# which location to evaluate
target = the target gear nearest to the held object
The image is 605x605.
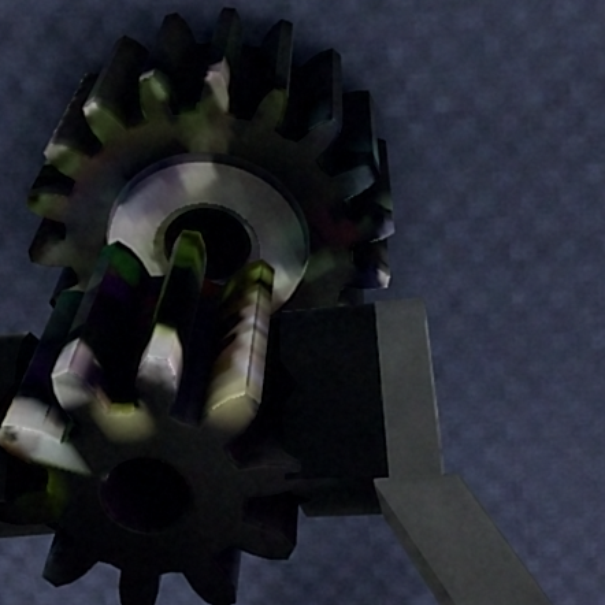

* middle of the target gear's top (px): [206, 250]
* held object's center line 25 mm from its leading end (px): [145, 495]
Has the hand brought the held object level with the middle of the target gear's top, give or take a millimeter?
no
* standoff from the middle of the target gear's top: 24 mm
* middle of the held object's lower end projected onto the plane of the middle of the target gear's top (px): [203, 237]
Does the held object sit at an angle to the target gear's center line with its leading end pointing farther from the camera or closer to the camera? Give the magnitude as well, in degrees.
farther, 3°
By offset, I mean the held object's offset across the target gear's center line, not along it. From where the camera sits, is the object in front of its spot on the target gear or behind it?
in front
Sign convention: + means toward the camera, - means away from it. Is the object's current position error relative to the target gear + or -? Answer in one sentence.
The error is +.
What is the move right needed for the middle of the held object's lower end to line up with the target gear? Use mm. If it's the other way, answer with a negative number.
1
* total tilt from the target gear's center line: 4°
